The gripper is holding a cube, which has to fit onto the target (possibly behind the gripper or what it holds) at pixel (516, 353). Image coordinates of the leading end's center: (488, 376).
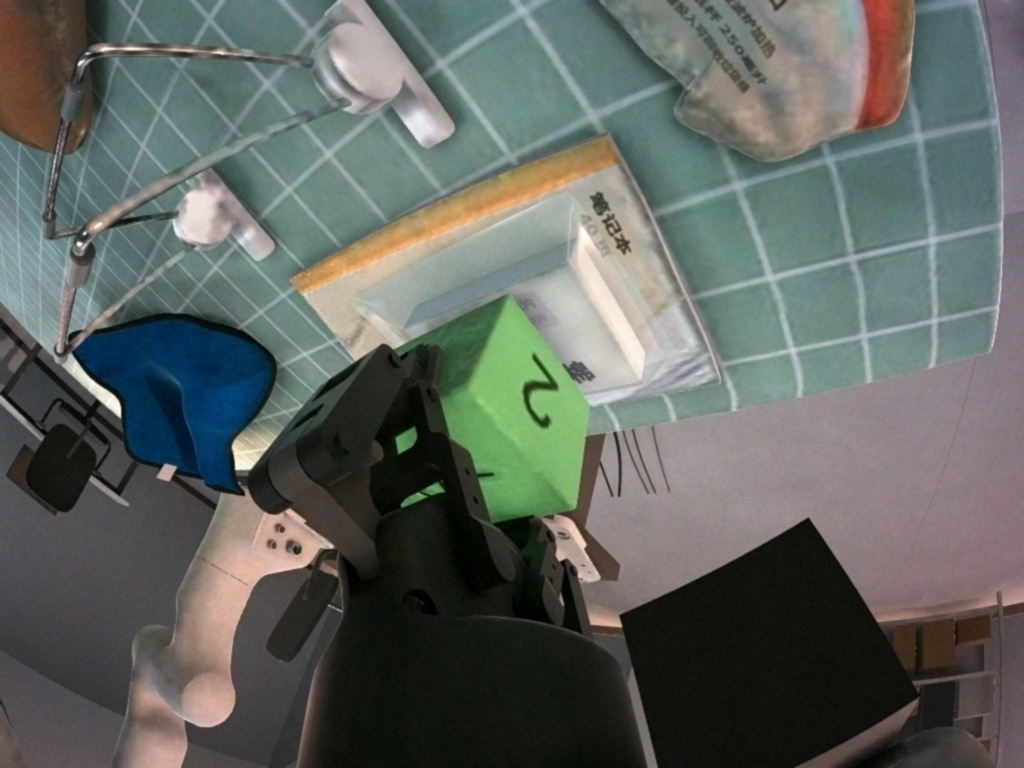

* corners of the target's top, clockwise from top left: (390, 327), (571, 252), (656, 383), (481, 417)
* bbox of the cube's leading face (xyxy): [389, 288, 590, 444]
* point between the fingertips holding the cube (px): (468, 423)
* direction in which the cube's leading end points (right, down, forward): [0.20, -0.61, 0.77]
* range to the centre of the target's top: 23.7 cm
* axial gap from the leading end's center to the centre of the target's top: 15.0 mm
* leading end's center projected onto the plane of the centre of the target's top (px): (497, 353)

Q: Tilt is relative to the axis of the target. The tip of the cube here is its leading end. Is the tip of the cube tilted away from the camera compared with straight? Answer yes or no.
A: yes

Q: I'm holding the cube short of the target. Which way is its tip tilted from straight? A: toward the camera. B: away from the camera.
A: B

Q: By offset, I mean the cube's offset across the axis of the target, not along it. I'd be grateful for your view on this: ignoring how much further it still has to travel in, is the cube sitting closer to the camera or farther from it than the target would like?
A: farther

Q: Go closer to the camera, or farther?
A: Closer.

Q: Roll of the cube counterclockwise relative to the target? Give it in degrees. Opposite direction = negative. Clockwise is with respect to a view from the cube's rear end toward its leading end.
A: -1
